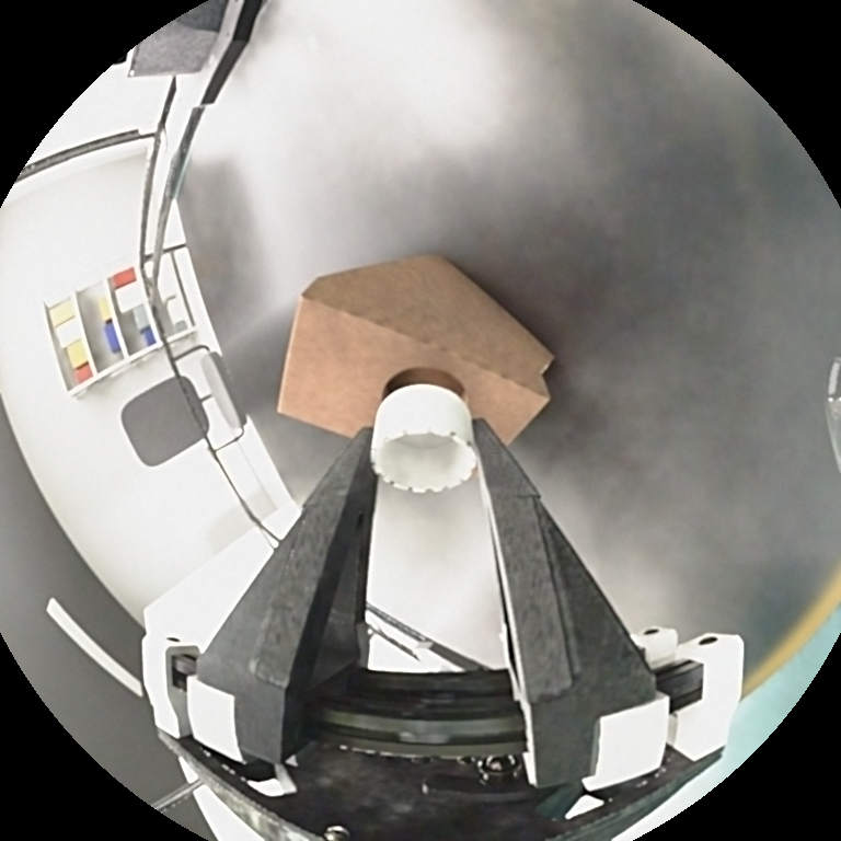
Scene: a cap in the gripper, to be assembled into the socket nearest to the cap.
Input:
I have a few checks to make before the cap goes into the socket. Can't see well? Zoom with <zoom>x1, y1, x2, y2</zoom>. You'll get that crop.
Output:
<zoom>330, 260, 520, 450</zoom>
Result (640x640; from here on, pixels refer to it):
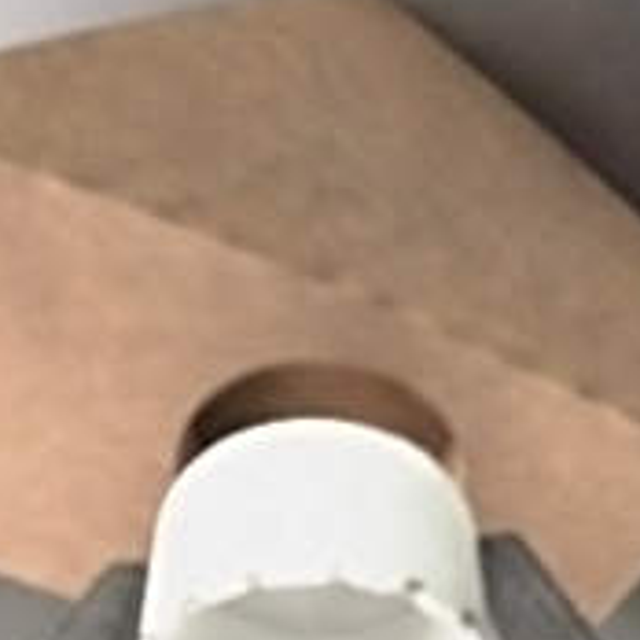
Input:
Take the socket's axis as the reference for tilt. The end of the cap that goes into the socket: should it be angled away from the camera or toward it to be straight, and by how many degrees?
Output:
Away from the camera, 2.6°
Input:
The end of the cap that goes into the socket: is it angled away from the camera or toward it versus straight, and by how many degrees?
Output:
Toward the camera, 2.6°
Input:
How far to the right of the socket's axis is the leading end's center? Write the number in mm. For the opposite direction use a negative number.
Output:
0.4
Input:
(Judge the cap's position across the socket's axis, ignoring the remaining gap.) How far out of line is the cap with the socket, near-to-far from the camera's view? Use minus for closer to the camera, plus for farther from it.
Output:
-3.8 mm
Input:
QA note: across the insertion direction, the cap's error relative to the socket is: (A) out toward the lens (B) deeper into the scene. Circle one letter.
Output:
A
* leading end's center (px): x=318, y=533
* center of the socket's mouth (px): x=318, y=478
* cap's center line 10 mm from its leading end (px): x=317, y=613
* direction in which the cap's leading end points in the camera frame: [0.02, -0.73, 0.69]
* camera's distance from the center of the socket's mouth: 11.7 cm
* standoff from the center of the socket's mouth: 12.6 mm
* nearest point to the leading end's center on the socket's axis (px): x=312, y=561
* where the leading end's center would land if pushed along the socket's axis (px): x=324, y=451
